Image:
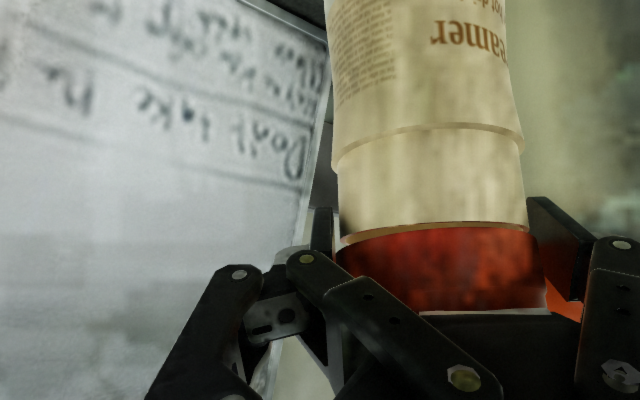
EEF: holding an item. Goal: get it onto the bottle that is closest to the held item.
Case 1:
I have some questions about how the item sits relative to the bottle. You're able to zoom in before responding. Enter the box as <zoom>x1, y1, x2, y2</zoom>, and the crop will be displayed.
<zoom>270, 70, 600, 400</zoom>
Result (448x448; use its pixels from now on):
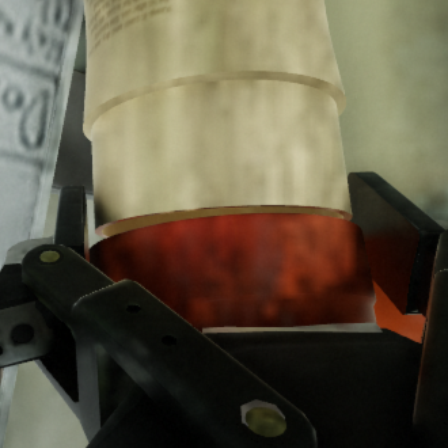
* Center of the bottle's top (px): [215, 228]
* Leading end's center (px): [217, 247]
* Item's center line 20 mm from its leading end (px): [225, 319]
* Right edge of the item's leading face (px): [361, 235]
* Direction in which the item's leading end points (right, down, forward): [-0.03, -0.94, 0.33]
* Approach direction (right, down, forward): [-0.03, -0.97, 0.24]
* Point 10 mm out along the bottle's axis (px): [218, 264]
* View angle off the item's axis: 79°
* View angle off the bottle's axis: 82°
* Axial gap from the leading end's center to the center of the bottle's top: 4.8 mm
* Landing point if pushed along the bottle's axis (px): [215, 230]
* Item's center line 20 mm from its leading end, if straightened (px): [223, 320]
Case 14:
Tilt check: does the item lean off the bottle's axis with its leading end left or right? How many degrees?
Left, 2°
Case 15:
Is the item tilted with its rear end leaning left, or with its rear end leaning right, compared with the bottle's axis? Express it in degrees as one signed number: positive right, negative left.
2
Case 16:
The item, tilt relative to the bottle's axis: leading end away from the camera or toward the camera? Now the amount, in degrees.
Away, 5°
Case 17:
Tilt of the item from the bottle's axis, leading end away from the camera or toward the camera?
Away
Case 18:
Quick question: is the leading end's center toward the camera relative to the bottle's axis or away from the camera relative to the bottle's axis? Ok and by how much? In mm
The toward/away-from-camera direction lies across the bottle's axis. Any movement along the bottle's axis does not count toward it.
Can't tell exactly from this view: somewhere between 2.0 mm toward and 10.0 mm away. A closer look or another angle would help.
